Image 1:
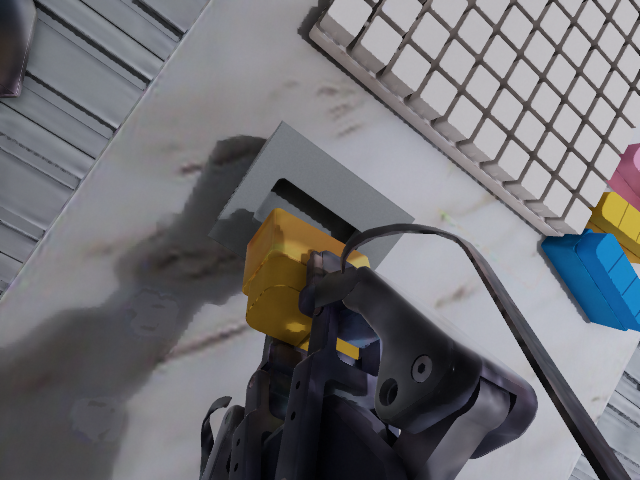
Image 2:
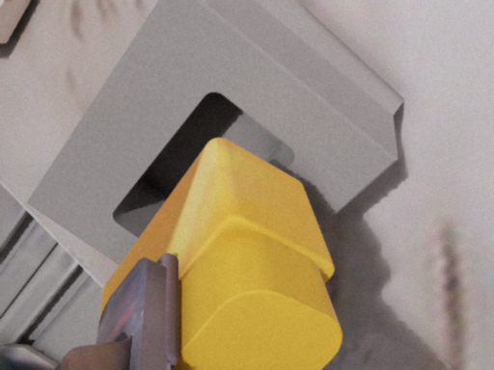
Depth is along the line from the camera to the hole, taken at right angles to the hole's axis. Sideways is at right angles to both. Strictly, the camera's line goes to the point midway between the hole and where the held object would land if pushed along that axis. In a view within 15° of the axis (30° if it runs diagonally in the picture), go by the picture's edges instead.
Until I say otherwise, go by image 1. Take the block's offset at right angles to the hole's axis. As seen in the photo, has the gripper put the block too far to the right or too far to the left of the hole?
It has put it too far to the left.
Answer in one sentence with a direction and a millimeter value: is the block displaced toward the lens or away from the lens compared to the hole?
It is displaced 7.5 mm away from the lens.
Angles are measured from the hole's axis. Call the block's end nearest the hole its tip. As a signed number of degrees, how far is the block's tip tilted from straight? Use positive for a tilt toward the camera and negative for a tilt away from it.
+18°
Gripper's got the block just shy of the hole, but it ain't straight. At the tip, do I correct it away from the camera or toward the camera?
Away
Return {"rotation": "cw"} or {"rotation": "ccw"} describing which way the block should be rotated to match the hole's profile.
{"rotation": "cw"}
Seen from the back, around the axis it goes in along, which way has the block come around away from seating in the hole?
Counterclockwise
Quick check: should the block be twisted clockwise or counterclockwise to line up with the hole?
clockwise
